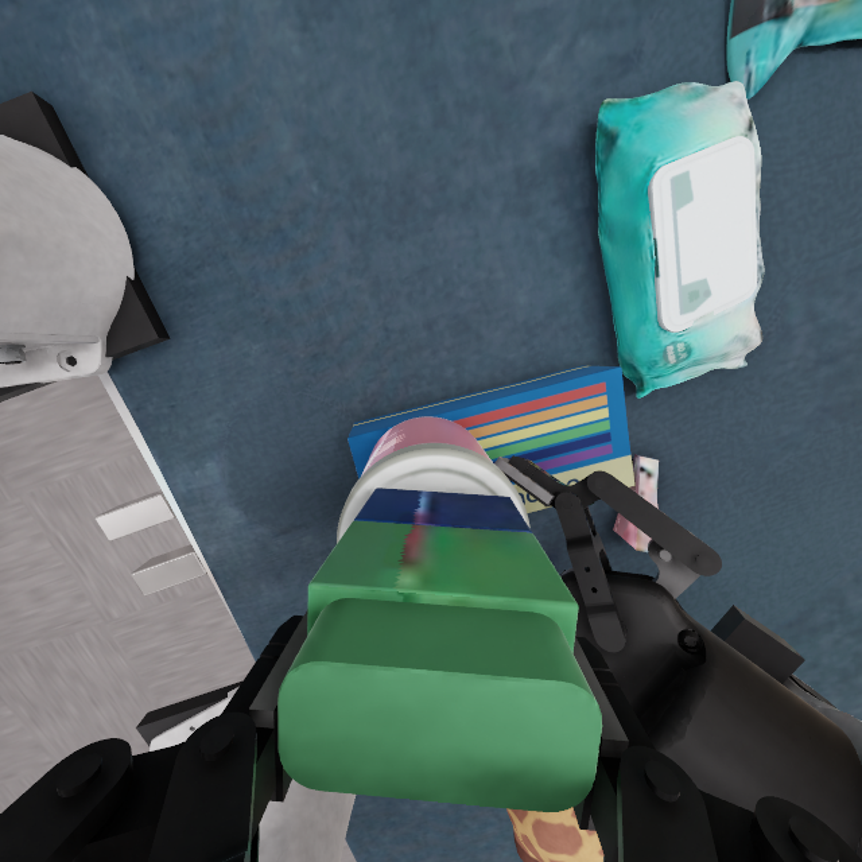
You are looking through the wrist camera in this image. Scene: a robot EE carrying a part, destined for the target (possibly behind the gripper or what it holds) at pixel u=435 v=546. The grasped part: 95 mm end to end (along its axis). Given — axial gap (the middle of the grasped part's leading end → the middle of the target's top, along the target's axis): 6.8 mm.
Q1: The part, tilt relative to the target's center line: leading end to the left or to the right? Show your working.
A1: Leading end at [438, 555]
50 mm back along its center line: [436, 634]
If it were straight, that would be at [448, 647]
The difference has a component of 11.1 px to the left
At about 3.2 px/mm, that's 11.1 / 3.2 = 3.5 mm
Its rear end leans asin(3.5 / 50) = 4° that way, so its leading end points to the right
Answer: right
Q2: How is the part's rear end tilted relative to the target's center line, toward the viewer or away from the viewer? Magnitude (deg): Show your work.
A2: If it were straight, the part would be seen about 33° from end-on
It's seen about 27° from end-on
Its rear end leans 33 - 27 = 6° toward the viewer, so its leading end points away from the viewer
Answer: 6 degrees toward
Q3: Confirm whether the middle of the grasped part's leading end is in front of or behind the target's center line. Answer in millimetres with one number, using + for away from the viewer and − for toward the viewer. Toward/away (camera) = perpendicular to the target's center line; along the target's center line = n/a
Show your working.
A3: Leading end at [438, 555], target at [435, 546]
Gap along the axis ≈ 6.8 mm
Pushed straight on, it lands at [437, 547]
Its miss has a component of 1.4 px away from the viewer
Scale that way ≈ 1.88 px/mm
Offset = 1.4 / 1.88 = 0.7 mm
Answer: 0.7
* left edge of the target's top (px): [337, 557]
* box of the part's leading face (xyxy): [370, 486, 510, 621]
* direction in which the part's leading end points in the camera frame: [0.04, -0.12, 0.99]
